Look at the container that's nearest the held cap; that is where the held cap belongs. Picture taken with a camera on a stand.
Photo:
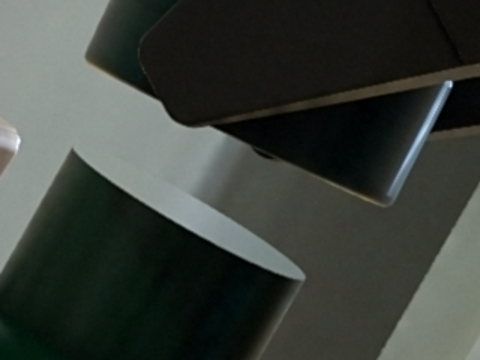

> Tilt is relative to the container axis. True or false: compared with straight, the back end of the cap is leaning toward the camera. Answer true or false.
false

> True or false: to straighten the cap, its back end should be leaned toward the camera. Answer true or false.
true

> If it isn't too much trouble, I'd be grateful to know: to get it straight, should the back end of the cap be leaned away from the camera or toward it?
Toward

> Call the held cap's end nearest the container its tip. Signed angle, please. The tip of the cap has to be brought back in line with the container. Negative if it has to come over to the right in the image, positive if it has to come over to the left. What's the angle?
4°

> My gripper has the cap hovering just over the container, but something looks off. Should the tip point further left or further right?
Further left.

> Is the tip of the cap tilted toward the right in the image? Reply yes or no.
yes
